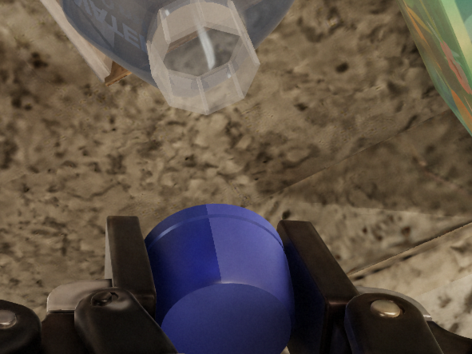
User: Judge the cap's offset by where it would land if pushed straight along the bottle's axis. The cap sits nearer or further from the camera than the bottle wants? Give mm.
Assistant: Further, 21.8 mm.

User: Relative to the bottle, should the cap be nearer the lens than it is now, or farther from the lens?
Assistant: Nearer

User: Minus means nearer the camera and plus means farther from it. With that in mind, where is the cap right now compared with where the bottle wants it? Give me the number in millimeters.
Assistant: +21.8 mm

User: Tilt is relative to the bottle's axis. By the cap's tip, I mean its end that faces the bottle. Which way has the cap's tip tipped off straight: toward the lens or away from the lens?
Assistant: Away from the lens, by 4°.

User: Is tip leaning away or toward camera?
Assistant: away

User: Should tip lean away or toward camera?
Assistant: toward

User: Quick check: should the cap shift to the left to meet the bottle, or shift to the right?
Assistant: It should shift to the right.

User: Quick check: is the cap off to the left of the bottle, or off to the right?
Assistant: It's off to the left.
